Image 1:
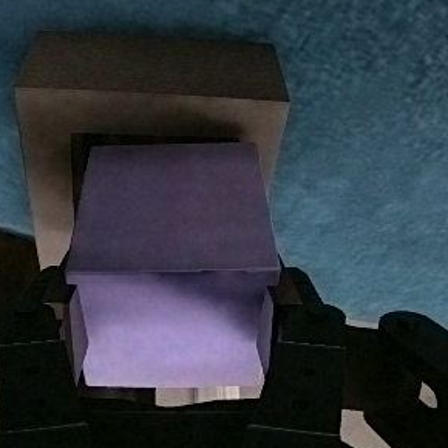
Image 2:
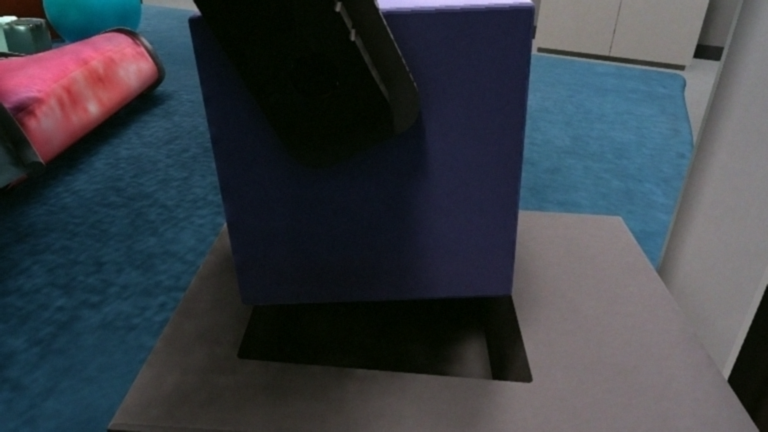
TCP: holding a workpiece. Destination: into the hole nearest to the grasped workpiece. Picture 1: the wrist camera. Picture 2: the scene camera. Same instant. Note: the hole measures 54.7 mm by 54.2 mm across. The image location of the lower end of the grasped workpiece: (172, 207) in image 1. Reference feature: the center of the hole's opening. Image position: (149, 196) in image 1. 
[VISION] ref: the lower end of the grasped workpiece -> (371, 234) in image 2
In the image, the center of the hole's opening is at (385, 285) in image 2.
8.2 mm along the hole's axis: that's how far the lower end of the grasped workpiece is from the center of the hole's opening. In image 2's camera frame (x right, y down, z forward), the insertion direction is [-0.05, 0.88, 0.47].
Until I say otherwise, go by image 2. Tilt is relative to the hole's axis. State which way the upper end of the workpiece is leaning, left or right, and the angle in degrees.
Left, 5 degrees

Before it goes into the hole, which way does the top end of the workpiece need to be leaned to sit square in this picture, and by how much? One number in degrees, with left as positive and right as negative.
-5°

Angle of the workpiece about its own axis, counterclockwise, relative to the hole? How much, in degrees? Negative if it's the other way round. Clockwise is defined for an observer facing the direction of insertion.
4
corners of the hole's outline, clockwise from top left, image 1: (66, 129), (240, 138), (219, 251), (75, 244)
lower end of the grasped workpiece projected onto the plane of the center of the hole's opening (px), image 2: (369, 265)
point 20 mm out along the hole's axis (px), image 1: (147, 241)
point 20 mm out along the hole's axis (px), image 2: (390, 203)
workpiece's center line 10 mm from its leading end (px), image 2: (368, 194)

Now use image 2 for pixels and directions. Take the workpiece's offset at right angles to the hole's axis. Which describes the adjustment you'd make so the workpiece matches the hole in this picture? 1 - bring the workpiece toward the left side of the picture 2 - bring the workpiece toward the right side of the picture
2

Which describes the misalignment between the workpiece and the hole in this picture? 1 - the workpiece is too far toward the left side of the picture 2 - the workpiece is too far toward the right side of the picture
1

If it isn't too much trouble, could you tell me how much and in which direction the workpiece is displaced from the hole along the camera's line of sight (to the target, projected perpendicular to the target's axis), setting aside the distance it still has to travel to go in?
7.7 mm away from the camera

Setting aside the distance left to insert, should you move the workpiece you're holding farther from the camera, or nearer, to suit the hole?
Nearer
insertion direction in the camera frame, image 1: [-0.02, -0.65, 0.76]
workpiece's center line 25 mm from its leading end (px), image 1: (171, 262)
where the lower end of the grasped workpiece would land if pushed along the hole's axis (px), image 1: (172, 189)
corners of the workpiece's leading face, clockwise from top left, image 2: (270, 189), (469, 179), (512, 297), (233, 311)
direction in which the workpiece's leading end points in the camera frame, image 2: [0.04, 0.88, 0.48]

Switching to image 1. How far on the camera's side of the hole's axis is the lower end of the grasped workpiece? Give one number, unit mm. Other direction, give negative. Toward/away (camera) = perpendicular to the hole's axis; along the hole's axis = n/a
3.7

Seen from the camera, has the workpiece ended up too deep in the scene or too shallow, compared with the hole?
Too shallow
